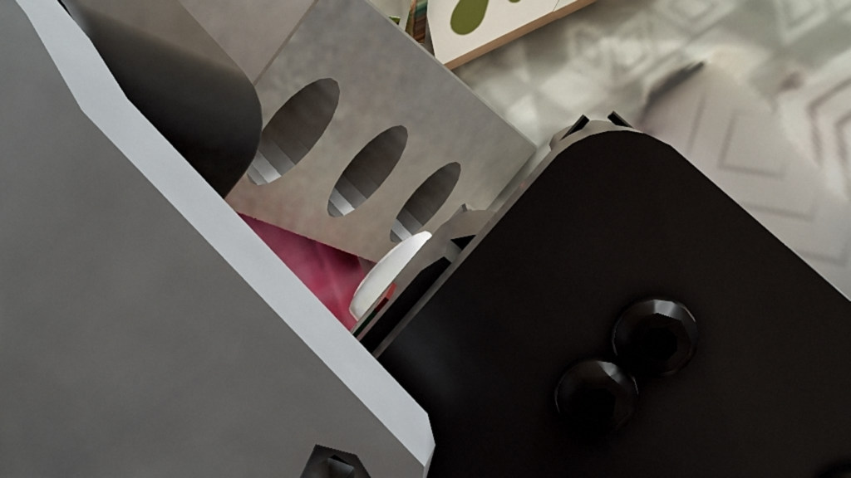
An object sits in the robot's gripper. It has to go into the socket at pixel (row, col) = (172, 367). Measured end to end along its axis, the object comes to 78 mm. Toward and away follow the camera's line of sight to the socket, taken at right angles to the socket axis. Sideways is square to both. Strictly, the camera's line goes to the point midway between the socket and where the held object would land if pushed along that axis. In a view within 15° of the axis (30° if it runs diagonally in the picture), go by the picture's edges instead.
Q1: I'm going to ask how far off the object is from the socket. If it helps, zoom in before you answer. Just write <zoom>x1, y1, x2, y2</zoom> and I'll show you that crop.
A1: <zoom>190, 20, 520, 350</zoom>
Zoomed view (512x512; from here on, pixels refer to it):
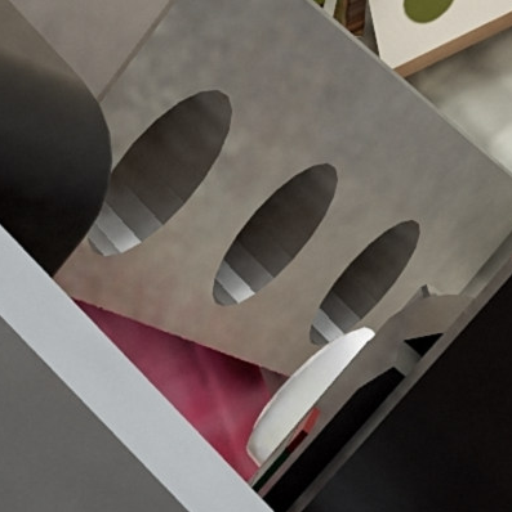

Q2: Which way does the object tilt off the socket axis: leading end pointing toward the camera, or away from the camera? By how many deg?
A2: 9.7 degrees toward

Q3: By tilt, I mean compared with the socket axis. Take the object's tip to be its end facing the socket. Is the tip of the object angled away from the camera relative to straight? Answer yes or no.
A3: no

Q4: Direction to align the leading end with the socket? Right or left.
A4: right

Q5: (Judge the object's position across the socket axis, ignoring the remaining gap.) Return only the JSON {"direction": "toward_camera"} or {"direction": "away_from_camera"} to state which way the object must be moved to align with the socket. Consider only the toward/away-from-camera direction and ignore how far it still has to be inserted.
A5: {"direction": "toward_camera"}

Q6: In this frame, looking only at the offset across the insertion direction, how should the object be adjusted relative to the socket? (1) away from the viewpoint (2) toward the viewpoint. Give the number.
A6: 2
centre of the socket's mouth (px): [275, 236]
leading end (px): [303, 385]
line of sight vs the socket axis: 52.3 degrees
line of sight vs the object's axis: 68.1 degrees
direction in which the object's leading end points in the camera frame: [-0.63, -0.68, 0.37]
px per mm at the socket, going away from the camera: 4.2
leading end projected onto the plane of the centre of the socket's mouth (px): [232, 308]
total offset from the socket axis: 1.3 cm
